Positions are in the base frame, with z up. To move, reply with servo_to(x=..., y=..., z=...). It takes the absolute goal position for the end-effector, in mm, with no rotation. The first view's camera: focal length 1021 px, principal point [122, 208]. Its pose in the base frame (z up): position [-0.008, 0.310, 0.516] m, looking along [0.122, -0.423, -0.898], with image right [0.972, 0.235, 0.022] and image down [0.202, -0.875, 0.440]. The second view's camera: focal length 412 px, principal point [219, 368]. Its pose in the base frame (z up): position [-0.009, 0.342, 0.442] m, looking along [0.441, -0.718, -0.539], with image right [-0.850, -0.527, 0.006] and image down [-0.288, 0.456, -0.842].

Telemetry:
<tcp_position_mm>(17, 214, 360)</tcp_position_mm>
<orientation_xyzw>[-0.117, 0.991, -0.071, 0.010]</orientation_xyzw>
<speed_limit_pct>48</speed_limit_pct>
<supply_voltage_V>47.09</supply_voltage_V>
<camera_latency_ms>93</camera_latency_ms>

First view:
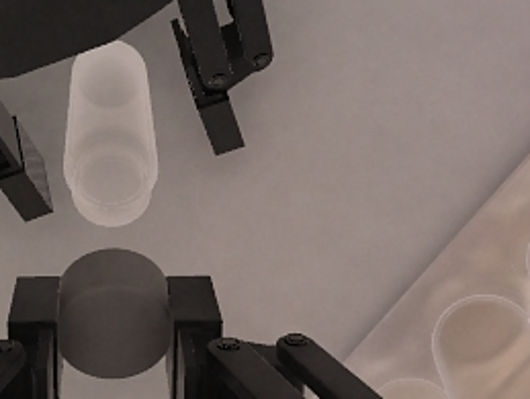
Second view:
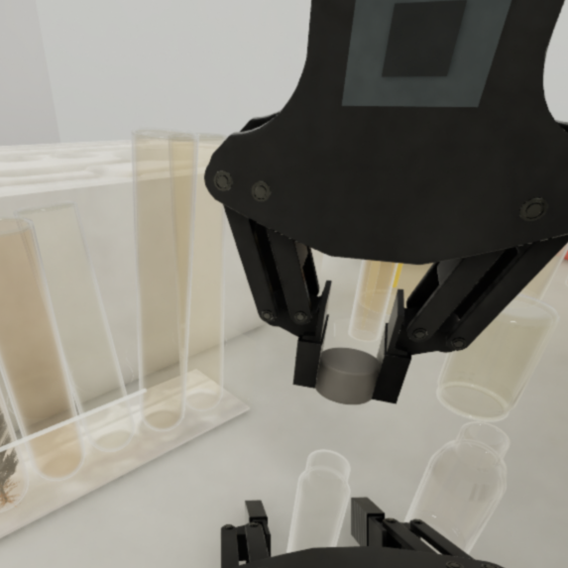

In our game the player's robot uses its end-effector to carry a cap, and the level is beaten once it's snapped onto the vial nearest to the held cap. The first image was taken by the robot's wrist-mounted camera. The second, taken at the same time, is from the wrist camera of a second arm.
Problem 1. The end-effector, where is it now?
(17, 214, 360)

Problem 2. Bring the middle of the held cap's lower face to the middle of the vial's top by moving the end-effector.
servo_to(x=16, y=220, z=330)

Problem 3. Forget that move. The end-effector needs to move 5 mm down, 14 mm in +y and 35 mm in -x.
servo_to(x=-18, y=228, z=355)
